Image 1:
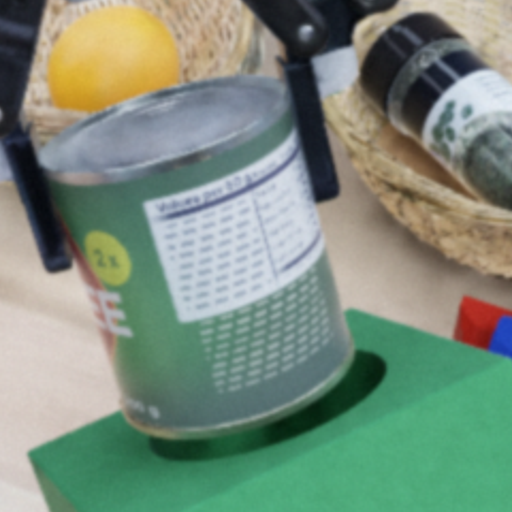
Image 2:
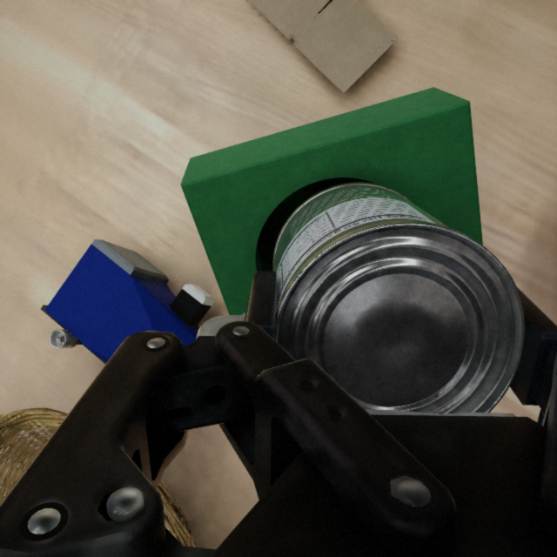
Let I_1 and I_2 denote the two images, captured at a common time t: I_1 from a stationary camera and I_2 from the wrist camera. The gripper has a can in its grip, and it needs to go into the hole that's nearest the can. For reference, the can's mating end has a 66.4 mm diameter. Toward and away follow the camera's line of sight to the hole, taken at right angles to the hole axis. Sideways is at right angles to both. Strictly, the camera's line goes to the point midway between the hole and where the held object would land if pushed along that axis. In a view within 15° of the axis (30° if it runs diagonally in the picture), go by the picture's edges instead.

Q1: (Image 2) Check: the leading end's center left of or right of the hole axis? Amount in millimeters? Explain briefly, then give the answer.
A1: Leading end at (354, 264), hole at (337, 257)
Gap along the axis ≈ 10.6 mm
Pushed straight in, it lands at (349, 253)
Its miss has a component of 12.8 px right
Scale that way ≈ 2.39 px/mm
Offset = 12.8 / 2.39 = 5.4 mm
Final answer: right, 5.4 mm
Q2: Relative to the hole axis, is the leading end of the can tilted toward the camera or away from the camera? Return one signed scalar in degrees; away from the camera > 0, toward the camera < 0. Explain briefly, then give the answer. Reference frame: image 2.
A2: If it were straight, the can would be seen about 28° from end-on
It's seen about 19° from end-on
Its rear end leans 28 - 19 = 9° toward the camera, so its leading end points away from the camera
Final answer: 9
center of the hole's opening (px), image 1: (266, 402)
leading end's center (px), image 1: (237, 375)
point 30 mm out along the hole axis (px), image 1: (232, 303)
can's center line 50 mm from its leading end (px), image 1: (188, 210)
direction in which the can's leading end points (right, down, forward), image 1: [0.26, 0.91, 0.33]
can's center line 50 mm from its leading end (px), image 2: (379, 311)
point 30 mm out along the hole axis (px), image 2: (350, 292)
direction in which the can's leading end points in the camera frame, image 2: [-0.01, -0.32, 0.95]
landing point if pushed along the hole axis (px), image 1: (250, 410)
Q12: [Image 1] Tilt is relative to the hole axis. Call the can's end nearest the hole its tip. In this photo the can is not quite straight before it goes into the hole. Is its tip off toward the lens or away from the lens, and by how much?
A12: Away from the lens, 9°
